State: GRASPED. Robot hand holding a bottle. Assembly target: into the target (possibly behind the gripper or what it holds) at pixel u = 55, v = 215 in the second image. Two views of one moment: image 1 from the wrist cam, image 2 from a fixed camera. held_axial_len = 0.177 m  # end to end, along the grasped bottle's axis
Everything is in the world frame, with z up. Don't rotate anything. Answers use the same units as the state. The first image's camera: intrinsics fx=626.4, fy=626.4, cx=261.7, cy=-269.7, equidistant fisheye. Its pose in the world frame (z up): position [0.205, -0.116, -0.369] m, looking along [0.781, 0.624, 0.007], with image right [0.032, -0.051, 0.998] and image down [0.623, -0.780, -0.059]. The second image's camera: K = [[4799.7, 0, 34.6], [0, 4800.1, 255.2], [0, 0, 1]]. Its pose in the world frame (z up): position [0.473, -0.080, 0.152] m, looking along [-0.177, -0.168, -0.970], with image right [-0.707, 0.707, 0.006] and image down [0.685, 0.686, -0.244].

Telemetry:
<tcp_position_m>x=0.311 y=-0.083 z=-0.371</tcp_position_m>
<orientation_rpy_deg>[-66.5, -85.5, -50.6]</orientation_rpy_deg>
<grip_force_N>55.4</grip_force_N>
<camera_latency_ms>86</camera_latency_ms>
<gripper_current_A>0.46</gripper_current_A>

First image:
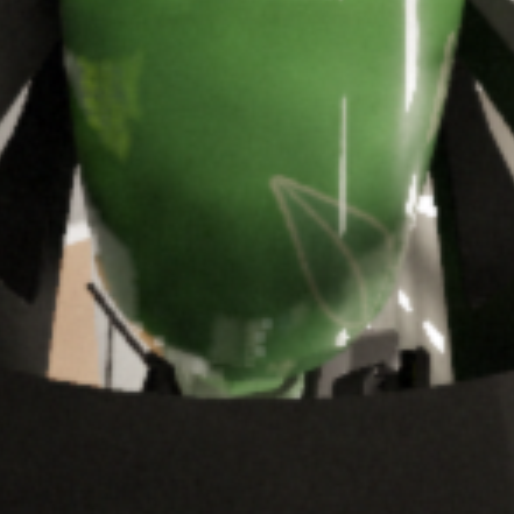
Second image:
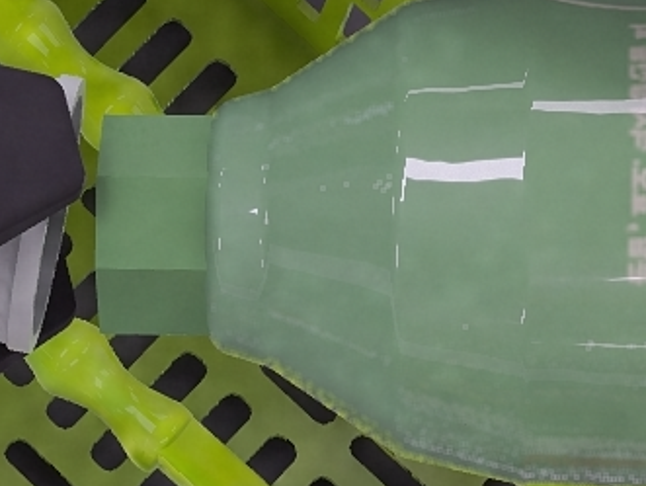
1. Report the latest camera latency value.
86 ms
